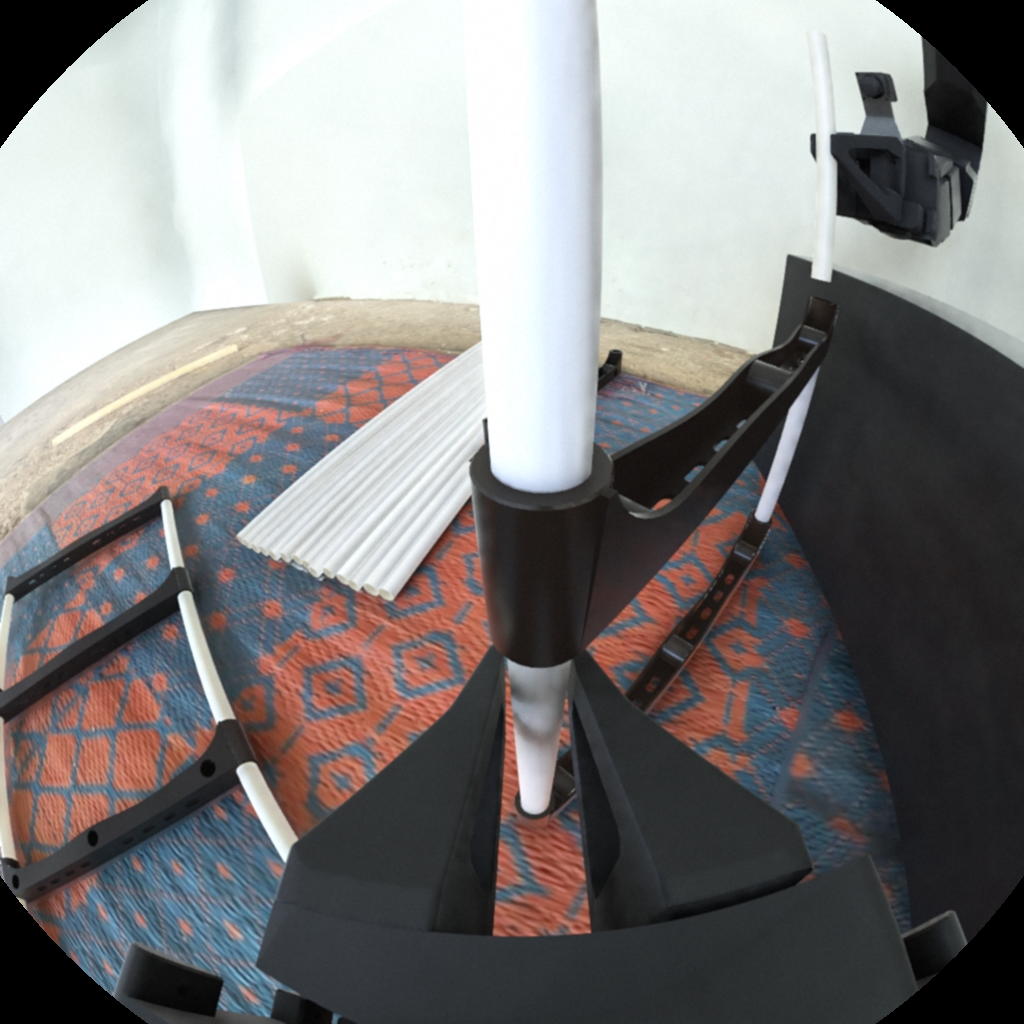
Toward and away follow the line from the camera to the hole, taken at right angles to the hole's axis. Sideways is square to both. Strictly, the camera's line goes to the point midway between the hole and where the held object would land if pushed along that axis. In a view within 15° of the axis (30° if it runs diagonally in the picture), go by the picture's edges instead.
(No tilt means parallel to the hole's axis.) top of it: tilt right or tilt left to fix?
right
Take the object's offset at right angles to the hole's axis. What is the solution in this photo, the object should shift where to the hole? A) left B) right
B
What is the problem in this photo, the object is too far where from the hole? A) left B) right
A
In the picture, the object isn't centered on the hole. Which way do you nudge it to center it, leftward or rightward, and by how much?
Rightward, 5 mm
